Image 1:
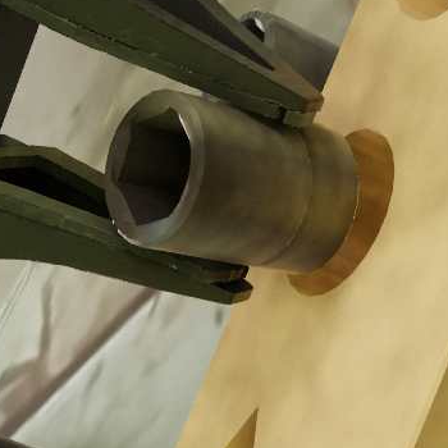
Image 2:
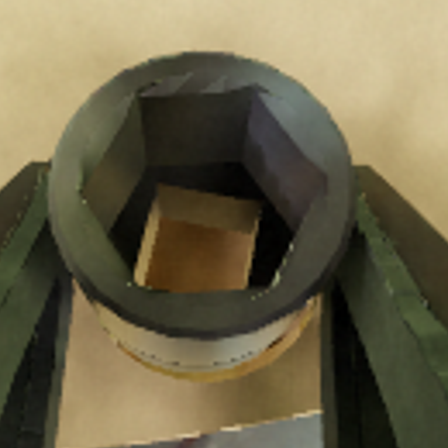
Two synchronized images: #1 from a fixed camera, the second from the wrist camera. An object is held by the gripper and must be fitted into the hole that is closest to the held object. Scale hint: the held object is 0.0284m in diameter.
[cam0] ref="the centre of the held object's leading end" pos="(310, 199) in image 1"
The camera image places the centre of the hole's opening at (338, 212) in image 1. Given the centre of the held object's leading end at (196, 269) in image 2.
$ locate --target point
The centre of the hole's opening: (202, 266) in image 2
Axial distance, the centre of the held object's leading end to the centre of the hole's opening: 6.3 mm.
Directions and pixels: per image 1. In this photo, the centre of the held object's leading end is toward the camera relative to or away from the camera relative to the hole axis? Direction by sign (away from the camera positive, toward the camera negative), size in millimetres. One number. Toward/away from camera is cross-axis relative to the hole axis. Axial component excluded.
0

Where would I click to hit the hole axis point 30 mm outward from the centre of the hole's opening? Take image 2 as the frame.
(165, 271)

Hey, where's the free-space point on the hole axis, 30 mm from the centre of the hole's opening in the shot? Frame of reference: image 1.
(207, 152)

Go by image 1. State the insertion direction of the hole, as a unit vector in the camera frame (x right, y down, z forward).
[0.82, 0.37, 0.44]

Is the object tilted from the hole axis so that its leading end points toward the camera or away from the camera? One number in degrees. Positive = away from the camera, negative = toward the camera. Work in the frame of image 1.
12

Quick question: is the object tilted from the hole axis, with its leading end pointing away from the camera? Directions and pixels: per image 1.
Yes

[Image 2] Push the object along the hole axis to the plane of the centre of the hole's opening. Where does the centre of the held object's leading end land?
(202, 268)

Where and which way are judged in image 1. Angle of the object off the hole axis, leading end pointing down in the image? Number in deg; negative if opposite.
-10

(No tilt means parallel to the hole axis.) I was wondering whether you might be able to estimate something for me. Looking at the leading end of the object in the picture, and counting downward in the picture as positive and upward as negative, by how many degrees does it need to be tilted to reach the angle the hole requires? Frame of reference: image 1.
+10°

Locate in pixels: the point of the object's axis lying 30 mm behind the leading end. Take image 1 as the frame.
(185, 174)

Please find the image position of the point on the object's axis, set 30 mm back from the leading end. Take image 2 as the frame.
(201, 209)

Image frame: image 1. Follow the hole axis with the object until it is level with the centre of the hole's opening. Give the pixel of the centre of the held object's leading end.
(337, 211)
